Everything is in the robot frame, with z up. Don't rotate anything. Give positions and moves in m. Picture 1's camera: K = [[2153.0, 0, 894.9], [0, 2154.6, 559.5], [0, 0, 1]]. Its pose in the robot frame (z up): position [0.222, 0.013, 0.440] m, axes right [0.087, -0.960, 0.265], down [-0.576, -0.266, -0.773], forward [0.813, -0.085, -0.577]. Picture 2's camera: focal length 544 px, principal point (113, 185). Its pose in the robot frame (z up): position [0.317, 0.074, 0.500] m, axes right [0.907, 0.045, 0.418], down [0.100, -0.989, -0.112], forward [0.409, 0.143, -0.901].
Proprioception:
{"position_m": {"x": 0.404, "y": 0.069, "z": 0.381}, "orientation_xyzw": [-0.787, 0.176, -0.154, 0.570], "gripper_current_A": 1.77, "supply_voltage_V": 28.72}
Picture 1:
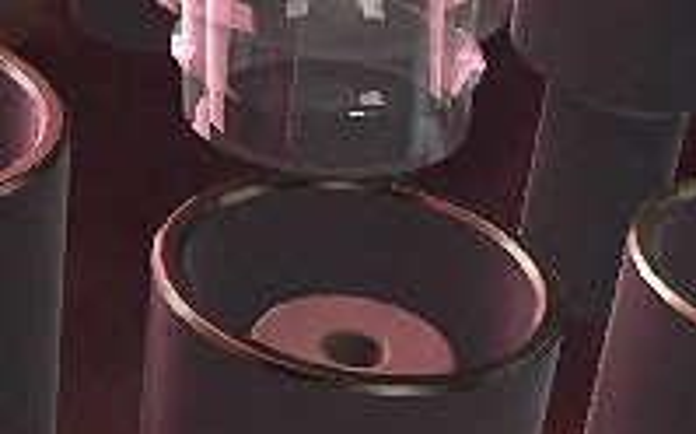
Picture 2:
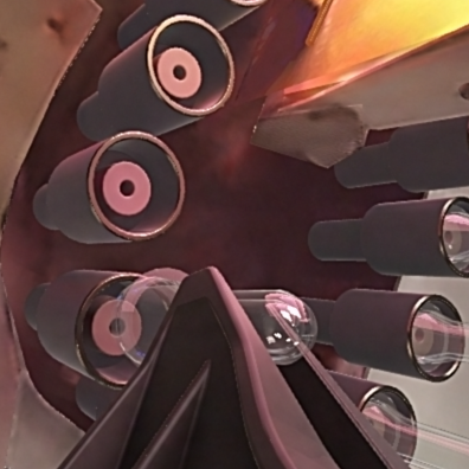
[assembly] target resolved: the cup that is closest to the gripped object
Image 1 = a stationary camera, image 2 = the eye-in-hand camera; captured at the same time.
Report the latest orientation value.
[-0.787, 0.176, -0.154, 0.570]

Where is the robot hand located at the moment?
{"x": 0.404, "y": 0.069, "z": 0.381}

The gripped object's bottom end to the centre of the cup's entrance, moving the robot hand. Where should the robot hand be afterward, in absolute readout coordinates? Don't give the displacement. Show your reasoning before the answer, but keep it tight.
Now at {"x": 0.404, "y": 0.069, "z": 0.381}
Move by {"x": 0.002, "y": -0.005, "z": -0.017}
x: 0.404 + 0.002 = 0.406
y: 0.069 - 0.005 = 0.064
z: 0.381 - 0.017 = 0.364
=> {"x": 0.406, "y": 0.064, "z": 0.364}
